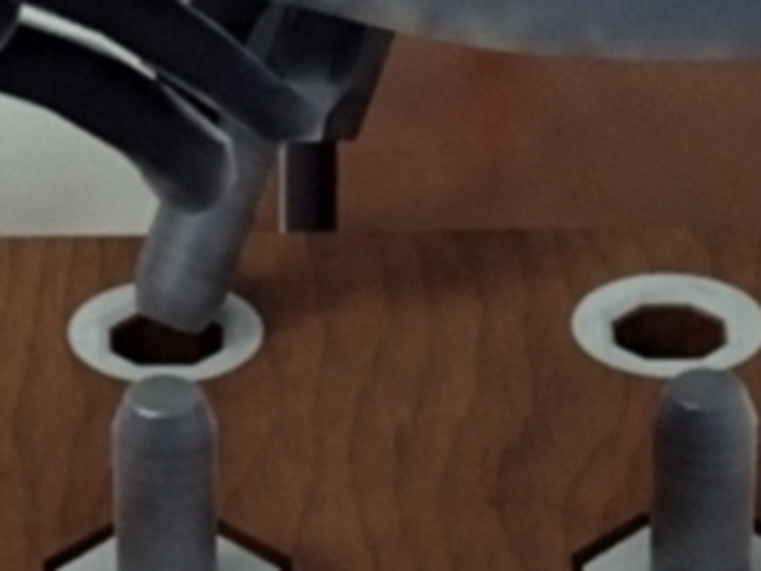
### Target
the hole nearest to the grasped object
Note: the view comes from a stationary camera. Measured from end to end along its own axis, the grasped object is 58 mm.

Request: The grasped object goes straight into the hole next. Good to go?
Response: No. Swing the grasped object's back end 20.6° to the left and 23.1° nearer to the camera, pivoting on its lower end. Move the grasped object 1.9 mm further from the camera. Then guide it straight in.
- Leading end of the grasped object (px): x=167, y=321
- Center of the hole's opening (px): x=165, y=331
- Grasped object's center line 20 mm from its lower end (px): x=233, y=139
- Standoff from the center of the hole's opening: 2.4 mm
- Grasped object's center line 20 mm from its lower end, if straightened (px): x=164, y=153
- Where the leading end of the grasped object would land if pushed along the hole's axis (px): x=167, y=340
